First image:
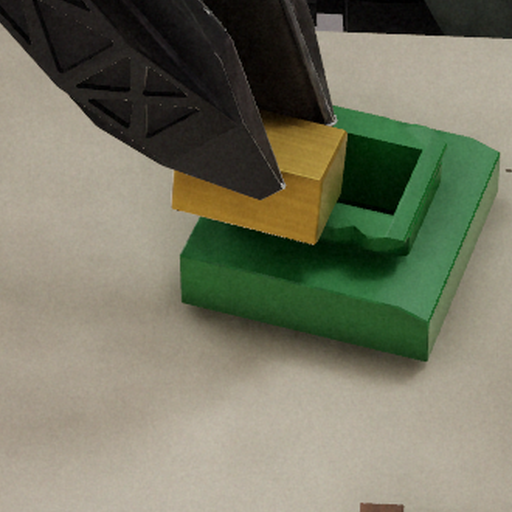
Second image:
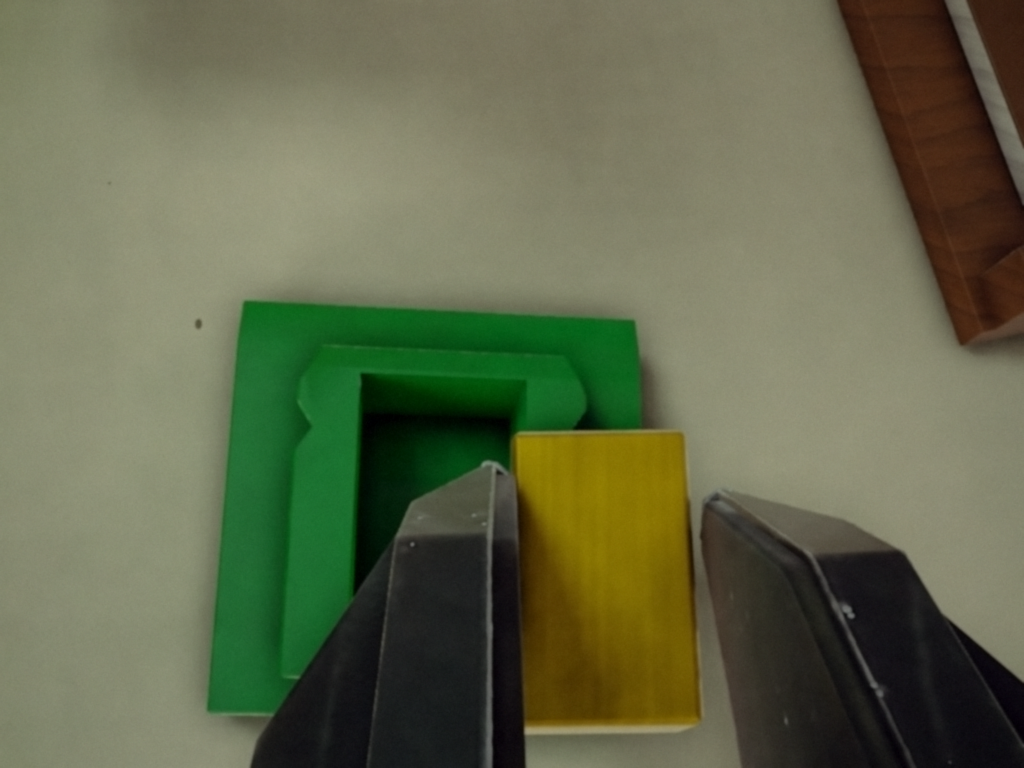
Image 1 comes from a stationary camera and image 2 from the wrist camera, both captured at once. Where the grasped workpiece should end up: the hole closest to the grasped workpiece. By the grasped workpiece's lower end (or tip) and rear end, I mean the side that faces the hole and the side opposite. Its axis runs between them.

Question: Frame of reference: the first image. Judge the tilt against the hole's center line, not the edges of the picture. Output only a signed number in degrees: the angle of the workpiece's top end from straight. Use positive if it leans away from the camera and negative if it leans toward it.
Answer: 6
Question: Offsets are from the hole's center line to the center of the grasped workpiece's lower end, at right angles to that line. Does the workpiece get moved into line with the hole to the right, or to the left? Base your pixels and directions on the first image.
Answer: right
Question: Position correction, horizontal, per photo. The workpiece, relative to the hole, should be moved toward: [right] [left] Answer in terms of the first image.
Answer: Right
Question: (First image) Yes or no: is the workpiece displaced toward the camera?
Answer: Yes
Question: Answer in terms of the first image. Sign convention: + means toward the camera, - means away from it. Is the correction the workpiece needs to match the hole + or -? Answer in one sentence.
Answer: The correction is -.
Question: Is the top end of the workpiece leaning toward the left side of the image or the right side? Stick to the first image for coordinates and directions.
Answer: Right side
